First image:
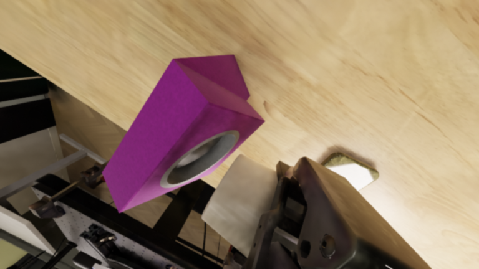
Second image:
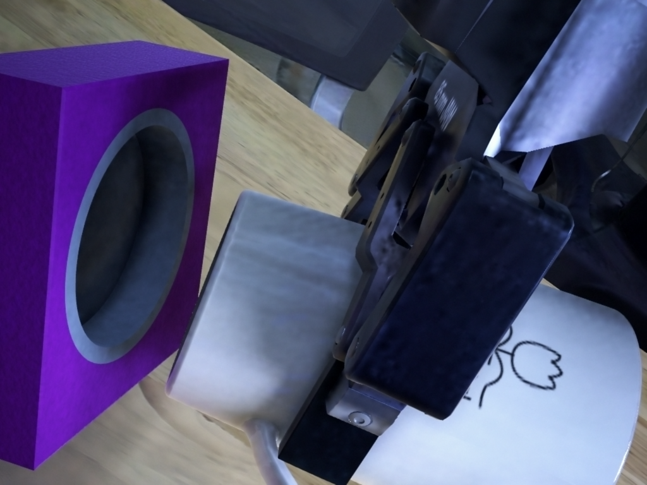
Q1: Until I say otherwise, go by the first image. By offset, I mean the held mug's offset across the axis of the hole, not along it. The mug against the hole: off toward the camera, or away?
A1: away
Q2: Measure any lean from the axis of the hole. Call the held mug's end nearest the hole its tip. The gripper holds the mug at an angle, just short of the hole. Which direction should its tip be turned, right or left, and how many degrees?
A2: Right, 21 degrees
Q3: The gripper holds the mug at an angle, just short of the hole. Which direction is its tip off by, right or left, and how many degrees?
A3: Left, 21 degrees
